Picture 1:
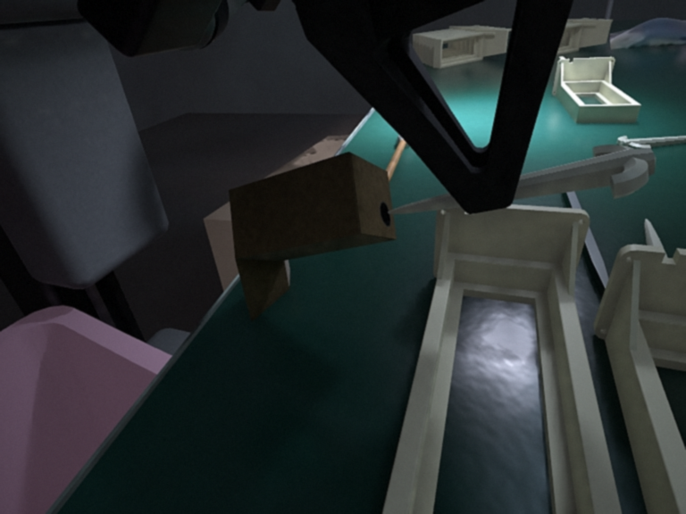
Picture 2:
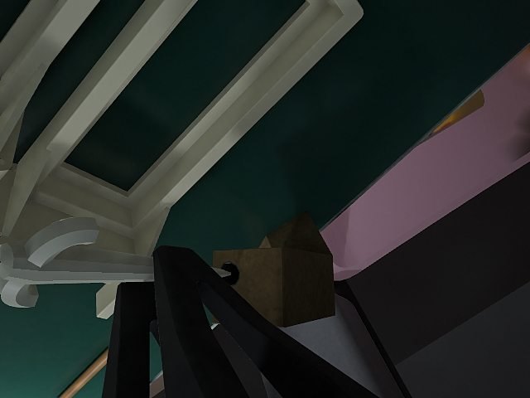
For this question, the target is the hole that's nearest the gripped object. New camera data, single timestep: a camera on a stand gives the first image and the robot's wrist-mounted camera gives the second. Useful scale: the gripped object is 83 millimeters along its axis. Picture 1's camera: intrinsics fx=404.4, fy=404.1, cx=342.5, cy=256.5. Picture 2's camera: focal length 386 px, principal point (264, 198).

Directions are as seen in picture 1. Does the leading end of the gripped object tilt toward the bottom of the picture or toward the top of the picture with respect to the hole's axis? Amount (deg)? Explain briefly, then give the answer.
Leading end at (388, 212)
50 mm back along its center line: (530, 184)
If it were straight, that would be at (529, 181)
The difference has a component of 3.4 px toward the bottom of the picture
At about 3.08 px/mm, that's 3.4 / 3.08 = 1.1 mm
Its tail end leans asin(1.1 / 50) = 1° that way, so its leading end points toward the top of the picture
Final answer: Up, 1°
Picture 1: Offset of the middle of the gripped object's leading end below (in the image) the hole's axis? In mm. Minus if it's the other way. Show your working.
Leading end at (388, 212), hole at (385, 214)
Gap along the axis ≈ 1.9 mm
Pushed straight in, it lands at (383, 213)
Its miss has a component of 1.2 px toward the top of the picture
Scale that way ≈ 2.58 px/mm
Offset = 1.2 / 2.58 = 0.5 mm
Final answer: -0.5
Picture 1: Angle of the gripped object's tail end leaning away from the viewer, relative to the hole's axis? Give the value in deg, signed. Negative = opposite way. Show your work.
If it were straight, the gripped object would be seen about 68° from end-on
It's seen about 70° from end-on
Its tail end leans 70 - 68 = 2° away from the viewer, so its leading end points toward the viewer
Final answer: 2
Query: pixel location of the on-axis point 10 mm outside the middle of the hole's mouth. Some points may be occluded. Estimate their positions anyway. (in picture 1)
(409, 209)
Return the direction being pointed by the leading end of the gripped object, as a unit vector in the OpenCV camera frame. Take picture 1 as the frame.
[-0.88, 0.13, 0.46]
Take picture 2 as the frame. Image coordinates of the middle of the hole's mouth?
(229, 273)
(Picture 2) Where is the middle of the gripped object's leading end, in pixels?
(230, 273)
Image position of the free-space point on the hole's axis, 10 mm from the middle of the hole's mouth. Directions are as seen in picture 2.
(214, 273)
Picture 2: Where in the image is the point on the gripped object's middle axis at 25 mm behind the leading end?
(187, 271)
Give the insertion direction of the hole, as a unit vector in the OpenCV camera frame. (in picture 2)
[0.48, 0.18, 0.86]
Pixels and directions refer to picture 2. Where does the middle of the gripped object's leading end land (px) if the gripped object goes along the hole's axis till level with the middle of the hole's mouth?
(232, 273)
